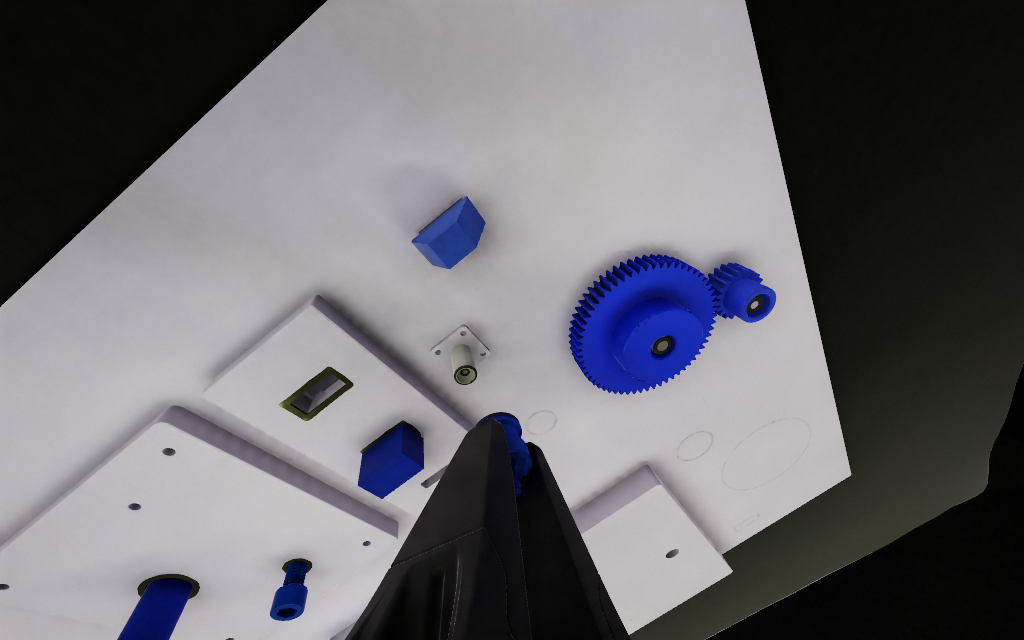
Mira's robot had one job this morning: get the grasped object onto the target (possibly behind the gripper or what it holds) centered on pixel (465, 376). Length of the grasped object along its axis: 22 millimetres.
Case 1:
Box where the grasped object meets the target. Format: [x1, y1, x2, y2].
[410, 340, 620, 550]
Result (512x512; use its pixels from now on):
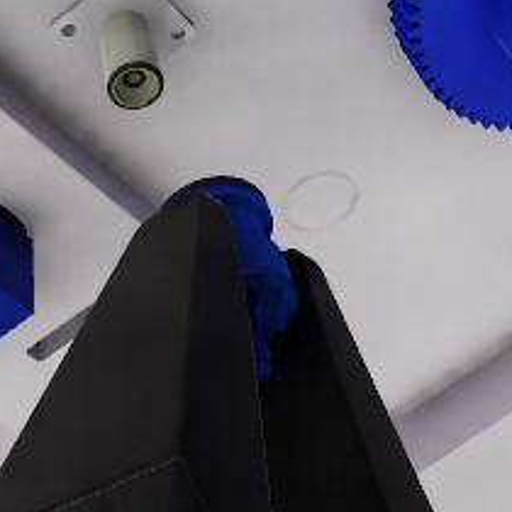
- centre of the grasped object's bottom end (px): [210, 217]
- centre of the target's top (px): [136, 87]
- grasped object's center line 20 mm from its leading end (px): [252, 353]
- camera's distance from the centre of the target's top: 13.4 cm
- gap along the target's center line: 25.6 mm
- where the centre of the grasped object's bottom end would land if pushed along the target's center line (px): [177, 94]
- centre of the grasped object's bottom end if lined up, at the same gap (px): [161, 212]

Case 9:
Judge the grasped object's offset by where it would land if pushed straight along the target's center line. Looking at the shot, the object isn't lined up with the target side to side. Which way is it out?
Right

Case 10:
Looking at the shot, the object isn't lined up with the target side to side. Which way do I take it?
Left

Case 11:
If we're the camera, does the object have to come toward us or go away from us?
toward us
